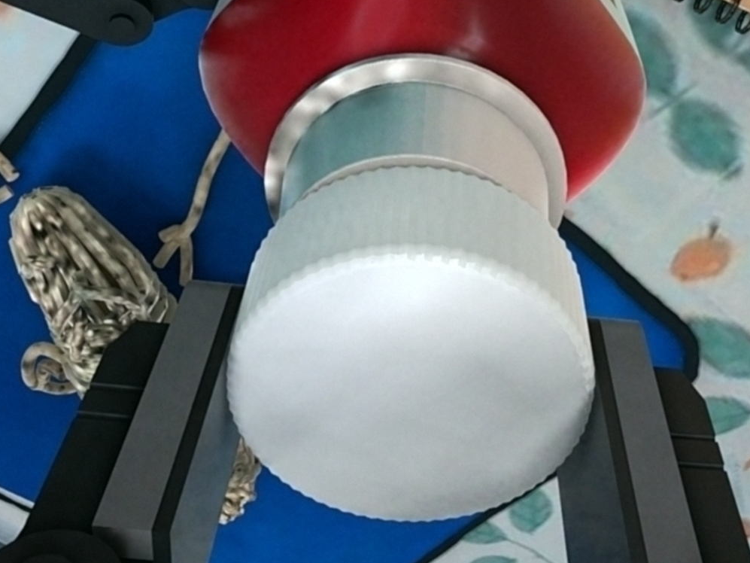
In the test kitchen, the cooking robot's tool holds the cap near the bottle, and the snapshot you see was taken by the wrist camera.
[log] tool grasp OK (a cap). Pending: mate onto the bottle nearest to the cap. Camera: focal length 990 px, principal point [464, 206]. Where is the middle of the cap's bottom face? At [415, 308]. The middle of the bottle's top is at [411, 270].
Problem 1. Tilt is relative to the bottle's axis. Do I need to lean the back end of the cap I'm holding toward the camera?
No.

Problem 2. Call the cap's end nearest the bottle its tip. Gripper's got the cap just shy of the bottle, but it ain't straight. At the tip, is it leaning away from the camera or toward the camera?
Away

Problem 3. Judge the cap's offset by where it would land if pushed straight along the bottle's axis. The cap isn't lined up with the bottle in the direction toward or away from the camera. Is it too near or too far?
Too far

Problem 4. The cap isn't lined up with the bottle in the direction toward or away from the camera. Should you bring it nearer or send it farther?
Nearer

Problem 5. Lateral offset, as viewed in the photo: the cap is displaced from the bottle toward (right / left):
Right

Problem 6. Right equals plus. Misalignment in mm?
0.8 mm

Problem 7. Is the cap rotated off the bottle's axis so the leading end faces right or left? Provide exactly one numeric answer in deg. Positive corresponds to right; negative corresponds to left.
-1

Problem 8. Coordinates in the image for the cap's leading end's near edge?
[425, 164]

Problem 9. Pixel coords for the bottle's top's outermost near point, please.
[419, 153]

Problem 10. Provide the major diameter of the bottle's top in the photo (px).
274

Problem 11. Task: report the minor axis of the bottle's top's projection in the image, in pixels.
214

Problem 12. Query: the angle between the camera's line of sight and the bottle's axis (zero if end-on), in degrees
38

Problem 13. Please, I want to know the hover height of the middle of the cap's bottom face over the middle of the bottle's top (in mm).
1.1

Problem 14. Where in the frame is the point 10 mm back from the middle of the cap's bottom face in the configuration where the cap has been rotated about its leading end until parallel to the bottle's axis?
[411, 365]

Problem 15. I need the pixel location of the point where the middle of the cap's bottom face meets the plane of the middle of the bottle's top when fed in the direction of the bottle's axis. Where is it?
[415, 302]

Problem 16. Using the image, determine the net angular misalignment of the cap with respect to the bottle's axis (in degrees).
2
